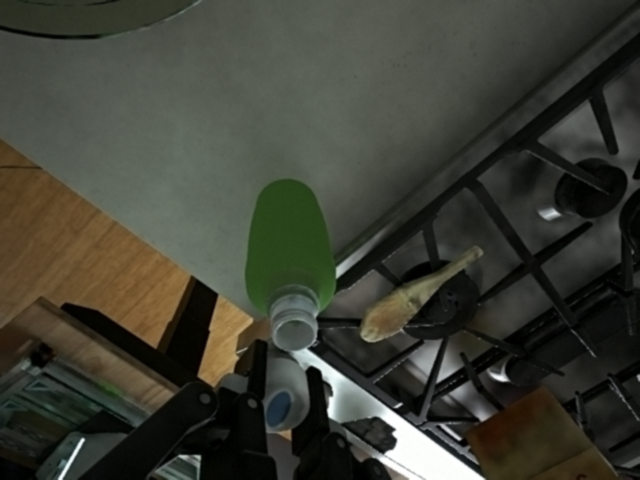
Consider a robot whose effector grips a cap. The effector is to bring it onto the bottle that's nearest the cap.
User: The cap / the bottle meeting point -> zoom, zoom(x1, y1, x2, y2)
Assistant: zoom(220, 310, 360, 450)
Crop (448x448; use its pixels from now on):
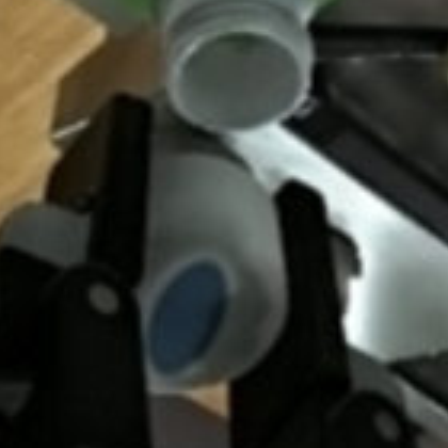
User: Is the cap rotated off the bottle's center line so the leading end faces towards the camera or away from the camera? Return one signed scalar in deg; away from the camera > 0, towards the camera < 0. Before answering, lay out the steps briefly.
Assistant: Leading end at [183, 232]
10 mm back along its center line: [184, 281]
If it were straight, that would be at [182, 288]
The difference has a component of 6.4 px towards the camera
At about 4.59 px/mm, that's 6.4 / 4.59 = 1.4 mm
Its rear end leans asin(1.4 / 10) = 8° that way, so its leading end points away from the camera
So: 8
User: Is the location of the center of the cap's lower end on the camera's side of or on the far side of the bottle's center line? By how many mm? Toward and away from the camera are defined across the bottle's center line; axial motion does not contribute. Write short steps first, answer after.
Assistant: Leading end at [183, 232], bottle at [238, 81]
Gap along the axis ≈ 26.4 mm
Pushed straight on, it lands at [184, 110]
Its miss has a component of 27.1 px away from the camera
Scale that way ≈ 4.26 px/mm
Offset = 27.1 / 4.26 = 6.4 mm
So: 6.4 mm to the far side
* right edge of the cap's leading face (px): [277, 224]
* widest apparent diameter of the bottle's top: 146 px
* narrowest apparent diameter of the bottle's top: 111 px
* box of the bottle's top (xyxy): [165, 23, 310, 134]
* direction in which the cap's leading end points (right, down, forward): [-0.15, -0.32, 0.94]
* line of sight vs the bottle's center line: 43°
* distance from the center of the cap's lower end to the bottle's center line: 11.6 mm
